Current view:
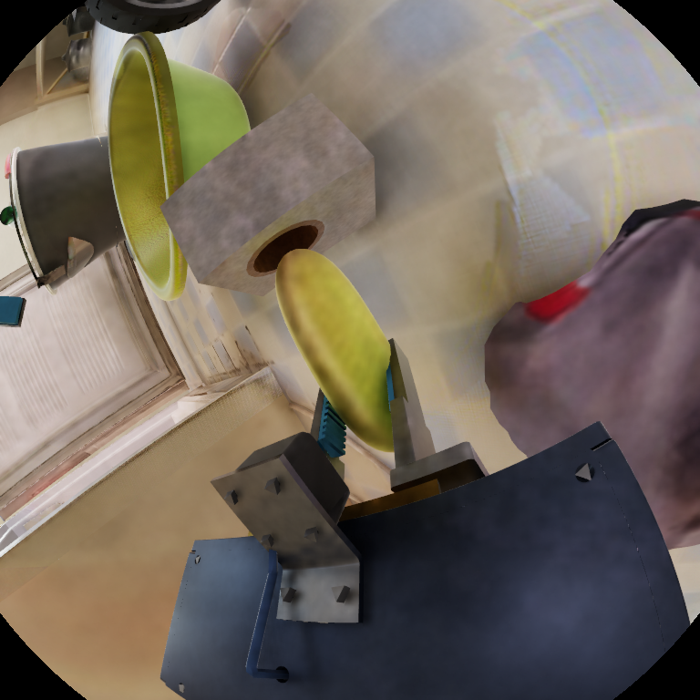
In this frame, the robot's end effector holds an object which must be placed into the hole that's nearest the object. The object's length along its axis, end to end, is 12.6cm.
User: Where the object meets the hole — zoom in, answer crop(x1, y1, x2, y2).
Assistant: crop(180, 190, 490, 500)
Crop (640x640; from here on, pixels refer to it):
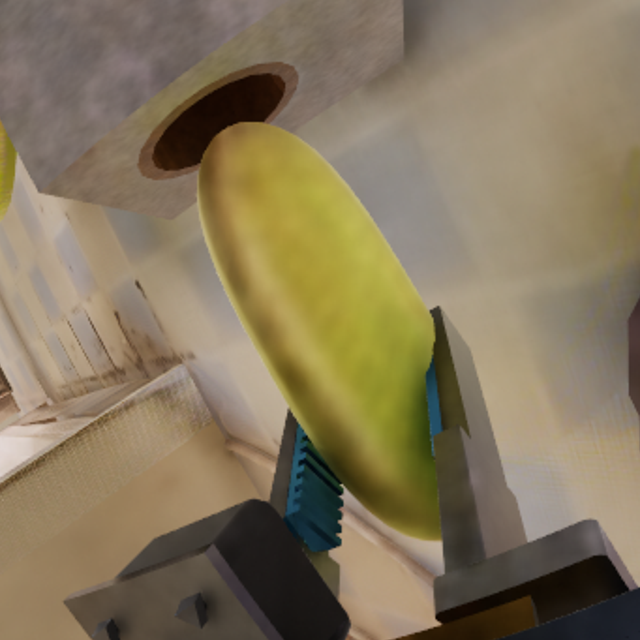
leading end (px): [229, 132]
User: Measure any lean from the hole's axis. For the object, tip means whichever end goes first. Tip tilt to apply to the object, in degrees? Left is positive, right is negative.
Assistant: +4°
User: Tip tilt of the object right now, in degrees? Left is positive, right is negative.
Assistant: -4°
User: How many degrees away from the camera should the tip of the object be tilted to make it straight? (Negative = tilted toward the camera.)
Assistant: -5°
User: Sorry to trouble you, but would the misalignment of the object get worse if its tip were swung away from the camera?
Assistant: Yes
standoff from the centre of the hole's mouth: 3 mm
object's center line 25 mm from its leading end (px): [270, 205]
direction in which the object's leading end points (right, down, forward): [-0.49, -0.87, 0.06]
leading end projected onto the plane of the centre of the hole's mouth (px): [223, 123]
